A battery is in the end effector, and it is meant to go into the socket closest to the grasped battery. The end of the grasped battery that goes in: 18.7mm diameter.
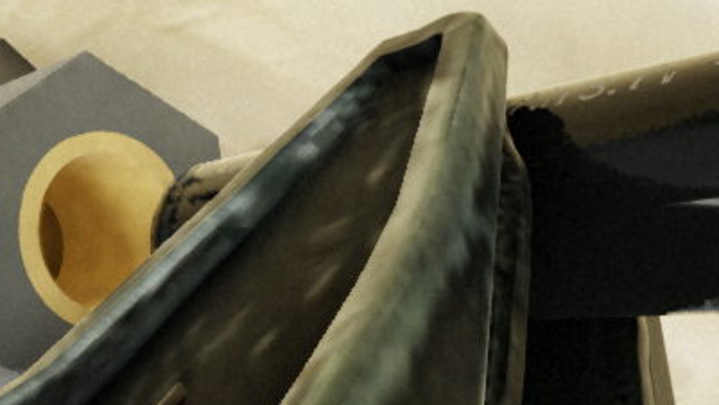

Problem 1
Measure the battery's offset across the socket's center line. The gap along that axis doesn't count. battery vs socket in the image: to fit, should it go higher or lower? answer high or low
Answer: high
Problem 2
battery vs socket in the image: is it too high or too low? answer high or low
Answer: low
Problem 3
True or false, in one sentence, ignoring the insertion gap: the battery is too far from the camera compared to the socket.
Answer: True, it is too far from the camera.
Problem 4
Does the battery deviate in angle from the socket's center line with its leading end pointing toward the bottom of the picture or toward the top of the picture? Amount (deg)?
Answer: up, 1°
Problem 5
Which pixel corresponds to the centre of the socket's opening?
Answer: (110, 230)
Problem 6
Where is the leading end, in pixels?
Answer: (208, 244)
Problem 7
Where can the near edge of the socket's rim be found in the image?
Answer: (38, 239)
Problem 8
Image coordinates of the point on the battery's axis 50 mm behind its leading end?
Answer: (623, 200)
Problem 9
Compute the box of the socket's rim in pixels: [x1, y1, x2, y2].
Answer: [38, 151, 174, 311]
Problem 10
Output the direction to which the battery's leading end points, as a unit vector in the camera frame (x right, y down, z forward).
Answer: [-0.66, 0.12, 0.74]
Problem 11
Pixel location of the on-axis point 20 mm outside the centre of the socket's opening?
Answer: (212, 214)
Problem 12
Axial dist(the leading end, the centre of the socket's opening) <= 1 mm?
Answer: no
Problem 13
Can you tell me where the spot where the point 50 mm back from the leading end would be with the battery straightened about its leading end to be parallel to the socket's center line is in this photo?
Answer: (626, 193)
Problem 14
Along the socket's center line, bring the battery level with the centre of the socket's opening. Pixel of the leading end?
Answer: (129, 253)
